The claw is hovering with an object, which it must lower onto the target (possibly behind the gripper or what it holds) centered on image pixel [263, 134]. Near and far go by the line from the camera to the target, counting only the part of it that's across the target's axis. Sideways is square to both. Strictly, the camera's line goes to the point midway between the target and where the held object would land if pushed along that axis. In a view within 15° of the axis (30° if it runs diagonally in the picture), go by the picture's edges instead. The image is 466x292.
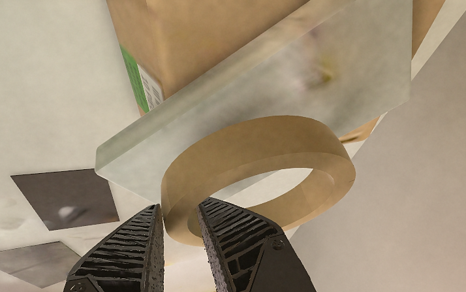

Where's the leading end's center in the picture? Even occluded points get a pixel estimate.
(250, 177)
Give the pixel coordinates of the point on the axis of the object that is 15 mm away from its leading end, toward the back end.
(258, 202)
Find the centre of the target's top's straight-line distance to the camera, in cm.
16.6 cm
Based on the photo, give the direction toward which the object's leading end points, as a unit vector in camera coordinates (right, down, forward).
[-0.23, -0.80, 0.56]
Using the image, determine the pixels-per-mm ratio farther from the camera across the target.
1.1
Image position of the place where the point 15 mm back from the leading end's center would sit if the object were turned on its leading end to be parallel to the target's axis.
(259, 200)
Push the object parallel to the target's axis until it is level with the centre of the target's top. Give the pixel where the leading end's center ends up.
(237, 144)
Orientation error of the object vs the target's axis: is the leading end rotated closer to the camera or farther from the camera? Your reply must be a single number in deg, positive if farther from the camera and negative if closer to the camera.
-5.4
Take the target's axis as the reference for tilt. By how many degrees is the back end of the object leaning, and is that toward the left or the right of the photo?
3.2°, toward the left.
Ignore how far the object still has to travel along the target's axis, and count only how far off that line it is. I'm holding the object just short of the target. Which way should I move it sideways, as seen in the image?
Right.
